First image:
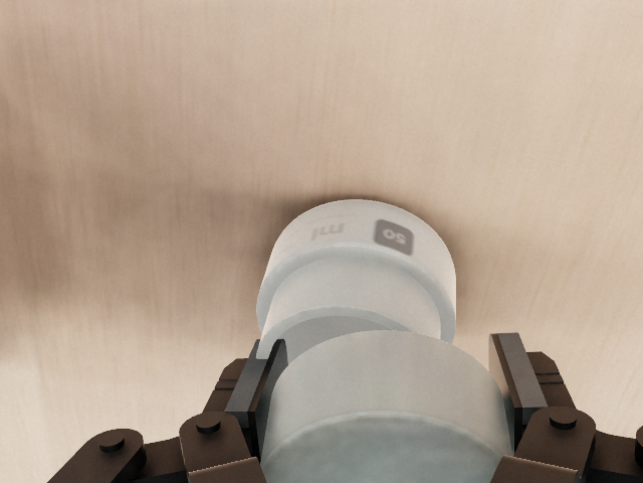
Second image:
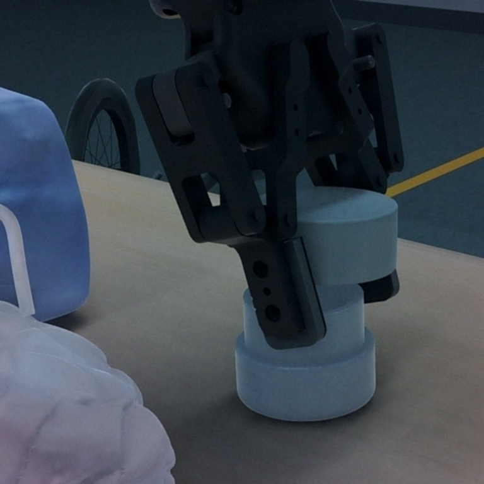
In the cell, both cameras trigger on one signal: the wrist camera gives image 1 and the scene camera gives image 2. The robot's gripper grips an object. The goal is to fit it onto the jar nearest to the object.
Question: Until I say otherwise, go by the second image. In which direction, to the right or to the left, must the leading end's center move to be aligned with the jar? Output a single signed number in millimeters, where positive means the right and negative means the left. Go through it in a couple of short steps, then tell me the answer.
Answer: Leading end at (323, 263), jar at (303, 293)
Gap along the axis ≈ 8.7 mm
Pushed straight on, it lands at (324, 285)
Its miss has a component of 21.2 px to the right
Scale that way ≈ 2.73 px/mm
Offset = 21.2 / 2.73 = 7.8 mm
So: -7.8

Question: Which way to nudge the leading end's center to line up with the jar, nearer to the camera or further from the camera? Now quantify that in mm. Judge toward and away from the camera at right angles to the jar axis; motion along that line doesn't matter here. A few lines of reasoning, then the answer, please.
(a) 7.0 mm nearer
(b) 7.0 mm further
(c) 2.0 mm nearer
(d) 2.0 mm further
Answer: The second image: leading end at (323, 263), jar at (303, 293)
The first image: leading end at (385, 415), jar at (345, 376)
Let g be the gap along the axis, d the offset away from the second image's camera, and s the offset to the right in the second image
s ≈ 7.8 mm
In the second image it looks 10.6 mm out along the axis: 0.93 g + 0.36 d = 10.6
In the first image it looks 10.4 mm across the axis (right is positive): 0.76 d + 0.65 s = 10.4
Solving: g = 8.7 mm, d = 7.0 mm
So: a

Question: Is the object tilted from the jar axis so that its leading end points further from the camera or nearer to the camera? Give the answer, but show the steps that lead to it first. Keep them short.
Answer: If it were straight, the object would be seen about 70° from end-on
It's seen about 73° from end-on
Its tail end leans 73 - 70 = 3° further from the camera, so its leading end points nearer to the camera
So: nearer

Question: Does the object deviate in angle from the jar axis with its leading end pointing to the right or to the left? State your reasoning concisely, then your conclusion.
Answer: Leading end at (323, 263)
20 mm back along its center line: (324, 211)
If it were straight, that would be at (322, 211)
The difference has a component of 2.0 px to the right
At about 2.76 px/mm, that's 2.0 / 2.76 = 0.7 mm
Its tail end leans asin(0.7 / 20) = 2° that way, so its leading end points to the left
So: left
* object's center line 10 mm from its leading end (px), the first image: (385, 451)
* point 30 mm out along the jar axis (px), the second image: (300, 215)
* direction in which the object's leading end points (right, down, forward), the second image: [0.01, 0.96, 0.27]
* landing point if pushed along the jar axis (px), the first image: (388, 387)

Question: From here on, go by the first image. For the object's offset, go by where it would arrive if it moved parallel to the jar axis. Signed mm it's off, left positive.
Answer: -10.4 mm

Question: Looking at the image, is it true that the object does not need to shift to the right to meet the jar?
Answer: Yes

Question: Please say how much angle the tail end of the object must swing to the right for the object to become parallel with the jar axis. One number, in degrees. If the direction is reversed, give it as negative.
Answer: -4

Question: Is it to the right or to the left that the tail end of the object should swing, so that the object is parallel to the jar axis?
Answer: left
